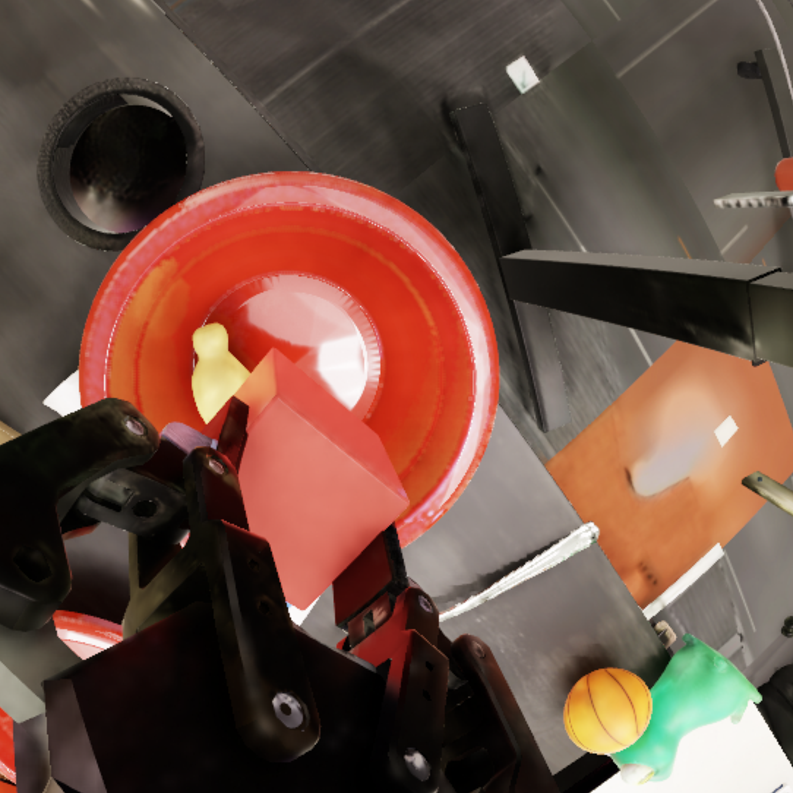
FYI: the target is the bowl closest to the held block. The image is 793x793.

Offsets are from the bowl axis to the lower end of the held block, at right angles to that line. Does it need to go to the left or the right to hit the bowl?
right
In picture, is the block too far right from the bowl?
No
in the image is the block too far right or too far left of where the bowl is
too far left
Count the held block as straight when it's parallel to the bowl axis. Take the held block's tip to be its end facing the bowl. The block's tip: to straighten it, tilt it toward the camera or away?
Away, by 4°.
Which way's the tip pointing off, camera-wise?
Toward the camera.
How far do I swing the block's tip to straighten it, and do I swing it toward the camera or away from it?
4°, away from the camera
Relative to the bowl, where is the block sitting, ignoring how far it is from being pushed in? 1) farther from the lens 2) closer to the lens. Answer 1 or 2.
1
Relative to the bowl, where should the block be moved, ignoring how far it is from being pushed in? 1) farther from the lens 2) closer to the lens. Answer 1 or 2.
2
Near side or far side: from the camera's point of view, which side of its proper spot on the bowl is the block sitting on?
Far side
